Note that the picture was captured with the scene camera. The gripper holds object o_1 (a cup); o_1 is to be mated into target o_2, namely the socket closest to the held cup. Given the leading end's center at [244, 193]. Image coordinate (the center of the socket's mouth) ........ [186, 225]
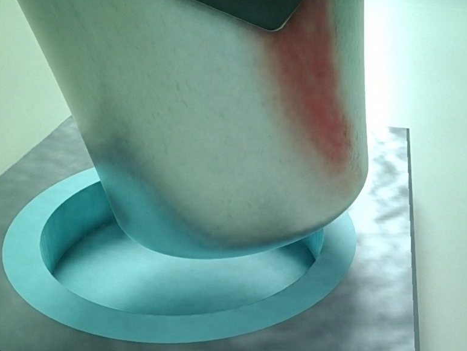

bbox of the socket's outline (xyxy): [39, 163, 322, 315]
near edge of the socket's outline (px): [180, 315]
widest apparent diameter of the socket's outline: 284 px
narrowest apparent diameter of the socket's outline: 151 px
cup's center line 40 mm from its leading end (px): [206, 25]
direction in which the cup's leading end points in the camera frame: [0.16, 0.84, 0.52]
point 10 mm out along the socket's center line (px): [184, 189]
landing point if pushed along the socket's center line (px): [243, 219]
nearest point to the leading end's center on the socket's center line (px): [185, 198]
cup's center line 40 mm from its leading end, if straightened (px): [246, 23]
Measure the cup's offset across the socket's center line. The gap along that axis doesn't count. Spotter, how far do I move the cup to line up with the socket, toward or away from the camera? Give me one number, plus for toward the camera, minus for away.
+2.4 mm
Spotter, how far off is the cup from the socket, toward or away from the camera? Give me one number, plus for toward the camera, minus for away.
-2.4 mm
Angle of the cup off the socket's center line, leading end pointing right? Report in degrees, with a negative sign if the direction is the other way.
+12
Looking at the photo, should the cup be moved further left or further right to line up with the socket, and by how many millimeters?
Further left, 14.0 mm
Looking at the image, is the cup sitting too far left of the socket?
No
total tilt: 12°
